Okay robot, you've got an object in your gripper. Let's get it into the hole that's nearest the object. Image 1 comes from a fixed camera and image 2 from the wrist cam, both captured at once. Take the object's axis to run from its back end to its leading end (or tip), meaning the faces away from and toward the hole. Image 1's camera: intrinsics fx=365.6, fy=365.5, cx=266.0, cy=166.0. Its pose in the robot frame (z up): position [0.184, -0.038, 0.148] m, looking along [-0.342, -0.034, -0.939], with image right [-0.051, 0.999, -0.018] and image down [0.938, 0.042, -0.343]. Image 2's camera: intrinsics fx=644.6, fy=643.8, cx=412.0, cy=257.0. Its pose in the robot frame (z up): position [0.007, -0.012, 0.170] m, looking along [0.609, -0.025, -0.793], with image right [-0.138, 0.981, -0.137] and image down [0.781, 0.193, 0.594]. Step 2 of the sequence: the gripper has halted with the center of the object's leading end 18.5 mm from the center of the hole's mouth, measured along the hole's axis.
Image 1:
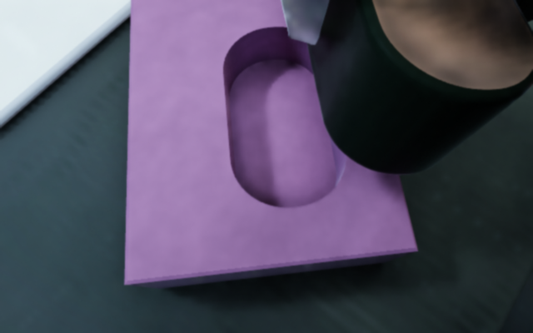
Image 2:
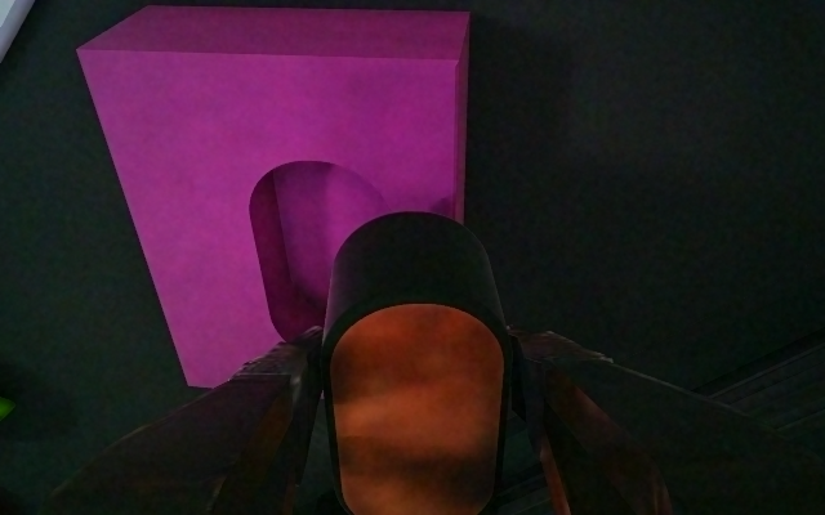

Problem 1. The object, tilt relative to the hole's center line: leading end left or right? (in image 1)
Left
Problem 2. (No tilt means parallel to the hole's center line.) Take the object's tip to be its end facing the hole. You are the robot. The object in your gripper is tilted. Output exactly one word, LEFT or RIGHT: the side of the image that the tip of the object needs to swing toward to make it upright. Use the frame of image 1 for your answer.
RIGHT
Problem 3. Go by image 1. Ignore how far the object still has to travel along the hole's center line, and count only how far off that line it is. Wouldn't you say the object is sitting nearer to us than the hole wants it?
No
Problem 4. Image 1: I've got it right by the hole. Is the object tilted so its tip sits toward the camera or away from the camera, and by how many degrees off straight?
Tip toward the camera, 9°
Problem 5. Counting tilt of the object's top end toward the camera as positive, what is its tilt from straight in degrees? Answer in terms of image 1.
-9°
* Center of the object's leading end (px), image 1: (370, 72)
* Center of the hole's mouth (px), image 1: (281, 108)
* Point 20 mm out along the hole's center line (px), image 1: (283, 75)
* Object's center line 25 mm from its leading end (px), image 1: (411, 2)
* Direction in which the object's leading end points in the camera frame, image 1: [-0.15, 0.44, 0.89]
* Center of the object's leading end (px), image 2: (411, 331)
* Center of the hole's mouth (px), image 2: (327, 274)
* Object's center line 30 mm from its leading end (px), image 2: (417, 420)
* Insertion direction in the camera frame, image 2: [0.14, -0.59, 0.79]
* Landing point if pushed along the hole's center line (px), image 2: (421, 284)
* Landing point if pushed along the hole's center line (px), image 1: (356, 103)
